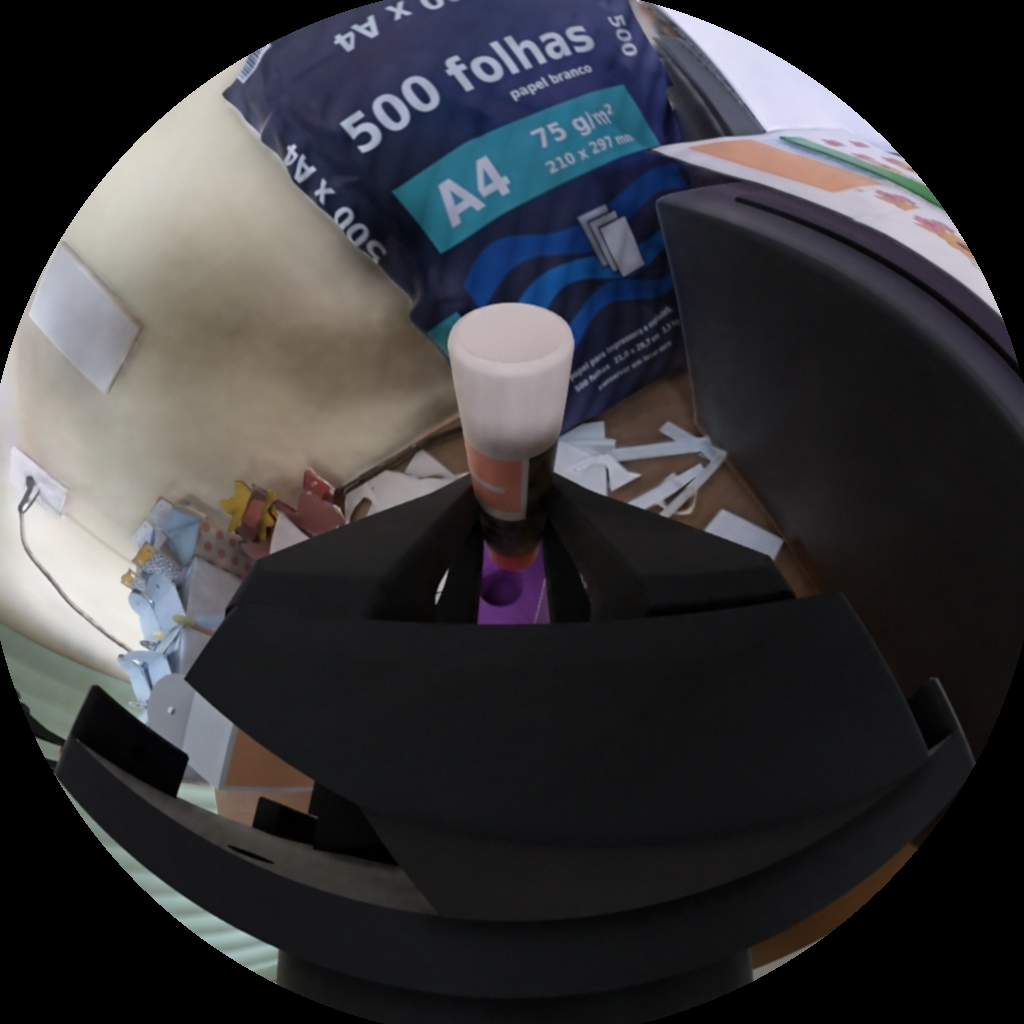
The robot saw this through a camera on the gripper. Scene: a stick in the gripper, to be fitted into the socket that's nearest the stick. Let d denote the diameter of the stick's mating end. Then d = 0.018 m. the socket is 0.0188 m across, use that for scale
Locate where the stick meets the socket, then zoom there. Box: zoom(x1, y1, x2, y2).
zoom(380, 370, 680, 670)
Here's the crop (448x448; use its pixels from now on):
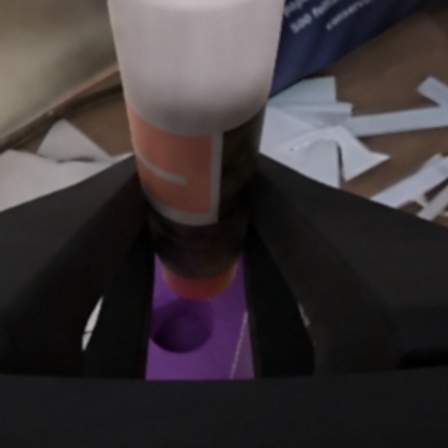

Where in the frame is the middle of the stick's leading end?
[198, 265]

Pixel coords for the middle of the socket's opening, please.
[179, 319]

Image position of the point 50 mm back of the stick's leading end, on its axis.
[197, 132]

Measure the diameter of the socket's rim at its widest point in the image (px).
70 px

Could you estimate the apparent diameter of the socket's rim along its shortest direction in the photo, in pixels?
65 px

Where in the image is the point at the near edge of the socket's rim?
[182, 353]

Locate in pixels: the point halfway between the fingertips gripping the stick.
[197, 179]

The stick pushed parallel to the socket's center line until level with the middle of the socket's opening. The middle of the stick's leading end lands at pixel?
[200, 311]

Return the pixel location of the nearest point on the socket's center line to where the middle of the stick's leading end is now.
[174, 275]

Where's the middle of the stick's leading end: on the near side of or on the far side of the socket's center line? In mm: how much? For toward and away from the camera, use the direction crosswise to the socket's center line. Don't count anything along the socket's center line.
far side, 2 mm

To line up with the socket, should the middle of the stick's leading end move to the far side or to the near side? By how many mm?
near side, 2 mm

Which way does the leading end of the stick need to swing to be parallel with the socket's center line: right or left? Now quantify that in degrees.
0°

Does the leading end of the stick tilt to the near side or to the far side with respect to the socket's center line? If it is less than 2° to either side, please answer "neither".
far side

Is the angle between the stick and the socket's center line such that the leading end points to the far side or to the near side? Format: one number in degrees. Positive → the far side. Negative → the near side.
+4
